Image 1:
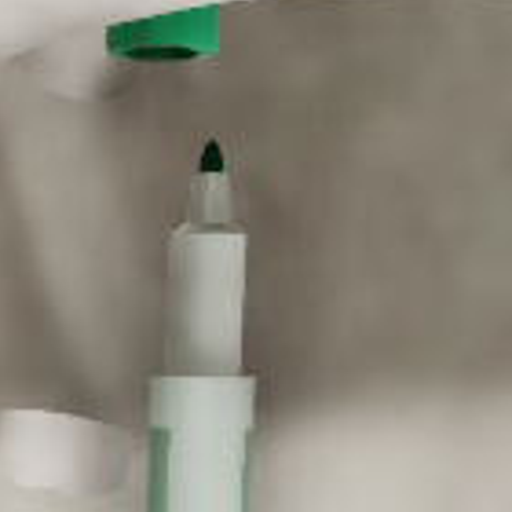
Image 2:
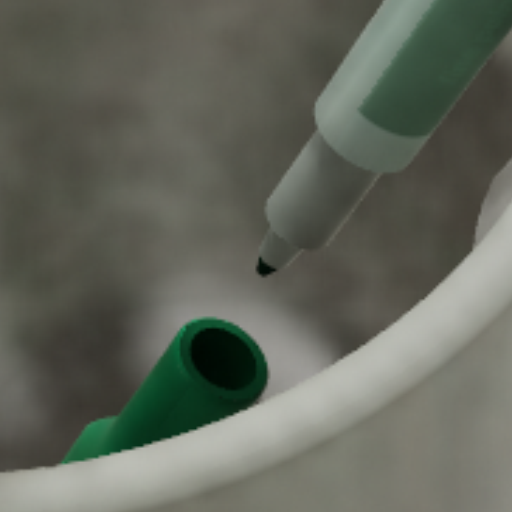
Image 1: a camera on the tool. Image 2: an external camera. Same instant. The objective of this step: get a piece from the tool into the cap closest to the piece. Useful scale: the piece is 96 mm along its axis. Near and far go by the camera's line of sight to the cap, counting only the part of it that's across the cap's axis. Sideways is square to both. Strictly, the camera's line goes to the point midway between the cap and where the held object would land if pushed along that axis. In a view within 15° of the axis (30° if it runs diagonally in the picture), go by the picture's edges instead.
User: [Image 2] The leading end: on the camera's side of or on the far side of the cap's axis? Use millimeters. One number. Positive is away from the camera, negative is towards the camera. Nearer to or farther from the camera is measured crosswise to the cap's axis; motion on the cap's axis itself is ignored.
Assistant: +5

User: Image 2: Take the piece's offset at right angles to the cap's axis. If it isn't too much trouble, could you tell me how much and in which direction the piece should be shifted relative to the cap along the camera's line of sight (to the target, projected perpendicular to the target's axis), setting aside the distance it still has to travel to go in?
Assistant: 5 mm toward the camera

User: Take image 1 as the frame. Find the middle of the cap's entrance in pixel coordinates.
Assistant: (160, 53)

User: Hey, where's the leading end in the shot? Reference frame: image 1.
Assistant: (212, 140)

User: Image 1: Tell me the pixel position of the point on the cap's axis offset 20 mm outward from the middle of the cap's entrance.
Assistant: (149, 278)

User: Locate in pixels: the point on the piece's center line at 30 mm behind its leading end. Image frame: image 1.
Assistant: (198, 464)

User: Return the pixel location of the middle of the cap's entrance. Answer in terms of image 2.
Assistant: (223, 358)

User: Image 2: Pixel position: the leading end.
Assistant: (260, 274)

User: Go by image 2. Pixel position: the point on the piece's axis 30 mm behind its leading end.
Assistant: (410, 65)

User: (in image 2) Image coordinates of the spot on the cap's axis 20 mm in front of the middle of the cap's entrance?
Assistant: (314, 236)

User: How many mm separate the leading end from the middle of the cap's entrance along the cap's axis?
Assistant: 7 mm

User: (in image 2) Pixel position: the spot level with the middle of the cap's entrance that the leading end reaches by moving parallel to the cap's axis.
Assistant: (229, 317)

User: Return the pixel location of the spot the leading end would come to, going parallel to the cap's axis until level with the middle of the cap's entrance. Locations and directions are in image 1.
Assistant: (217, 56)
